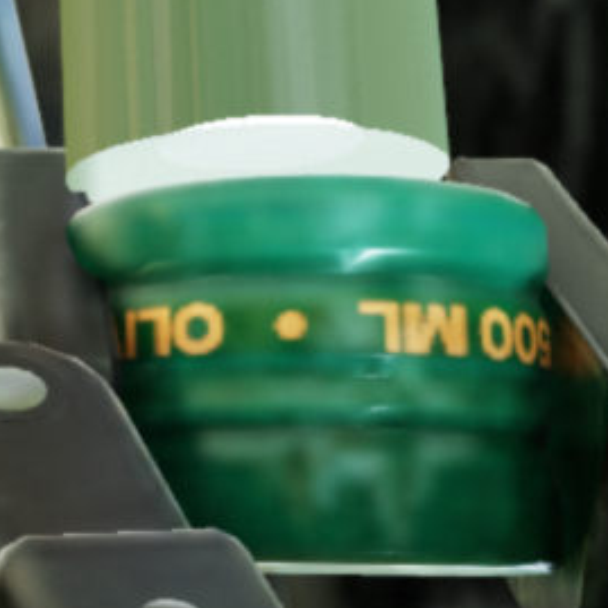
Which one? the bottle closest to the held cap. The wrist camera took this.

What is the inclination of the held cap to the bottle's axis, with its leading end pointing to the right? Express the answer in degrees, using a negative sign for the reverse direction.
2
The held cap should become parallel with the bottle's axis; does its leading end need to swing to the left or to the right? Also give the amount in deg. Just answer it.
left, 2°
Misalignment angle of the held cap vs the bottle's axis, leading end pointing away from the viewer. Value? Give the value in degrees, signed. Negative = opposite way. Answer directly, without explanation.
-4
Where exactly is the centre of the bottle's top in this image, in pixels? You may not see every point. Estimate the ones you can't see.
x=254, y=175
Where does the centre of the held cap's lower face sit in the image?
x=299, y=213
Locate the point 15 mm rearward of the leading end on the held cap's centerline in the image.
x=306, y=441
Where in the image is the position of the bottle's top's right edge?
x=451, y=165
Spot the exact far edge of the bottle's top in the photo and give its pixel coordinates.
x=258, y=219
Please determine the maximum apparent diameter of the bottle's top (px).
384 px
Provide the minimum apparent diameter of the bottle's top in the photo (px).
93 px
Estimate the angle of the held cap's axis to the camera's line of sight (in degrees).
80°
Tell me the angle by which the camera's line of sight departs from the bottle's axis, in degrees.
76°
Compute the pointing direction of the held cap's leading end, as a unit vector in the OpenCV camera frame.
[0.02, -0.97, 0.23]
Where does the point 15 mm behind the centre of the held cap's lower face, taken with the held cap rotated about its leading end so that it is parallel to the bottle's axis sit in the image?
x=313, y=439
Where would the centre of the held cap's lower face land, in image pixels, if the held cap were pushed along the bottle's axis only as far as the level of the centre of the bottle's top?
x=296, y=173
